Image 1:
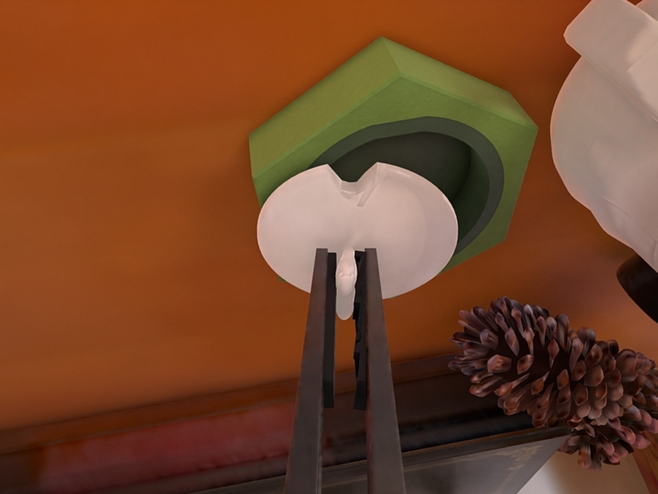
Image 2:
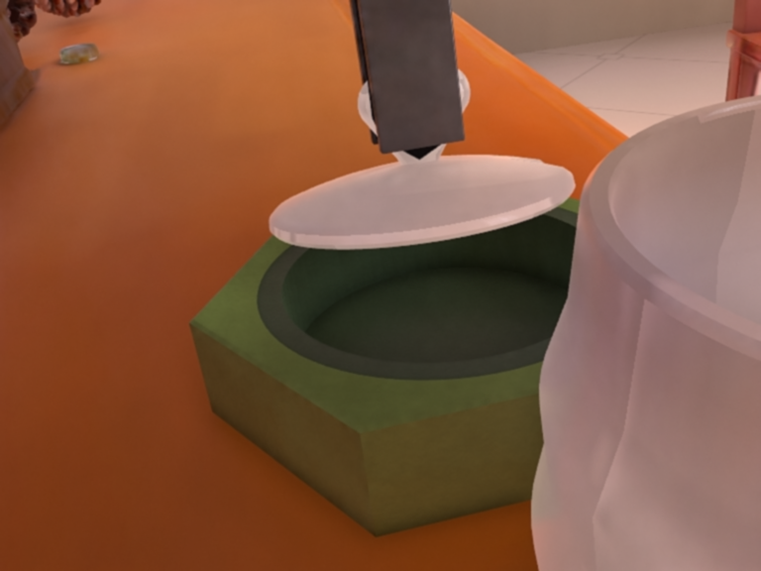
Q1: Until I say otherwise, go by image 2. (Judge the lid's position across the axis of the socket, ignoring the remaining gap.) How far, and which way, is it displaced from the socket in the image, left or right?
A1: 3.9 mm left
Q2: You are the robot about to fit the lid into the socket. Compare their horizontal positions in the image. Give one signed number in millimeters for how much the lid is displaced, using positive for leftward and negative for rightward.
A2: +3.9 mm
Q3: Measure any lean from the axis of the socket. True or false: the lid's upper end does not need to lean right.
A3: false
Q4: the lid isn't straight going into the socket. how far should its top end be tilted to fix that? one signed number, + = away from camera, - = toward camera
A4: -11°
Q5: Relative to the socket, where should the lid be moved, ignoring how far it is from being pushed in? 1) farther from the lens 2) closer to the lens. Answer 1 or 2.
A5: 2
